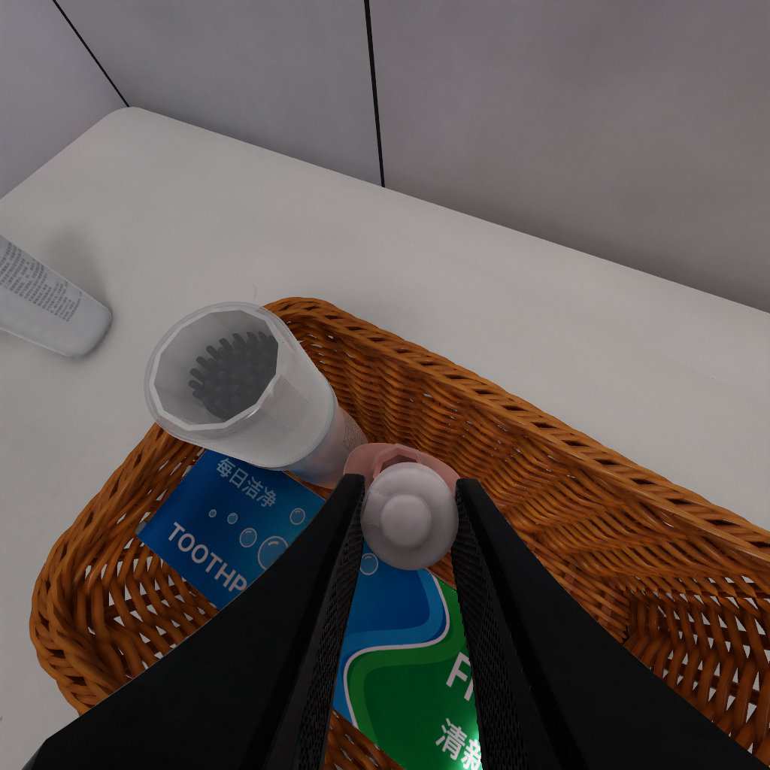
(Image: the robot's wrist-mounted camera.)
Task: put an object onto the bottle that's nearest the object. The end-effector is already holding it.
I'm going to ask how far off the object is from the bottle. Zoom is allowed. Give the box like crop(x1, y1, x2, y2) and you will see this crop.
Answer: crop(290, 410, 520, 640)
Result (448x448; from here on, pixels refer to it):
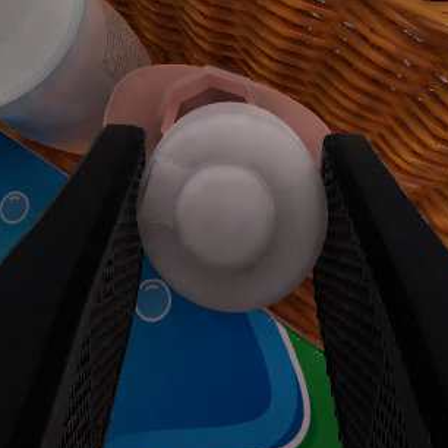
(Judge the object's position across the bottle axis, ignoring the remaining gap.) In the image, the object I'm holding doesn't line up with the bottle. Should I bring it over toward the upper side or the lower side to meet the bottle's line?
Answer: upper
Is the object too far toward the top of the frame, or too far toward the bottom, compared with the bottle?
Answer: Too far toward the bottom
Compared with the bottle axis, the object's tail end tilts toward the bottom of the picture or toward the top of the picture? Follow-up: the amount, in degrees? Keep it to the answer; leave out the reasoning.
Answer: down, 14 degrees
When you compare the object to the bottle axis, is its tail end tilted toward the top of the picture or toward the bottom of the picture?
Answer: down
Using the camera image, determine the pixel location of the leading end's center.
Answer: [230, 185]
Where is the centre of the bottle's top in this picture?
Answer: [212, 125]
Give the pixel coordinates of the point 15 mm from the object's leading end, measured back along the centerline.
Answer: [231, 213]
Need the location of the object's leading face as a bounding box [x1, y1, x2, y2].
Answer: [148, 100, 314, 273]
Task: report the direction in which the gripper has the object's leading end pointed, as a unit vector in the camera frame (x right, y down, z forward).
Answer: [0.07, 0.13, 0.99]
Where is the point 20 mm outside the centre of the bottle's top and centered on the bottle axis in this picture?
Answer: [206, 109]
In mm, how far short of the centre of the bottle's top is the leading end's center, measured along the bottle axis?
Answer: Hard to tell from nearly end-on: probably 0 to 10 mm. A look from the side would help.
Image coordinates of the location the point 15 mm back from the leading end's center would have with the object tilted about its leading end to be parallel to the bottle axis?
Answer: [229, 183]
